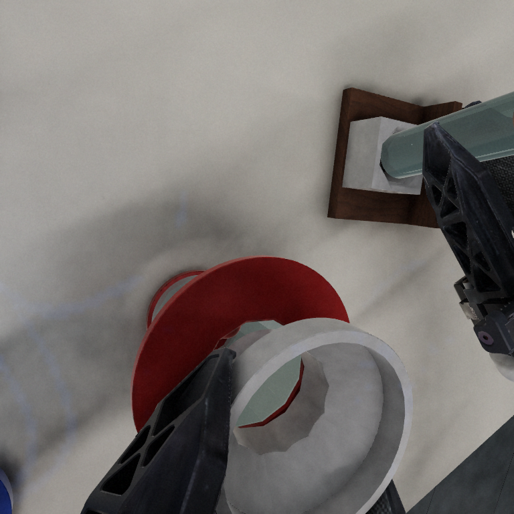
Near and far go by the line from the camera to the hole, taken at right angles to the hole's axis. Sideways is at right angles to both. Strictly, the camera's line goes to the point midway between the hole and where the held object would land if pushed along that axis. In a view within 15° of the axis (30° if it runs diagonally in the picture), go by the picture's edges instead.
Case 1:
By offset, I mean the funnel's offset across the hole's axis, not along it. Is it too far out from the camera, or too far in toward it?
Too far in toward the camera, 3.7 mm.

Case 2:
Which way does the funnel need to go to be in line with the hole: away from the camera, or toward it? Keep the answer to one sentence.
It needs to go away from the camera.

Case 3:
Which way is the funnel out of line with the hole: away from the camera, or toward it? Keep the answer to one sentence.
It is out of line toward the camera.
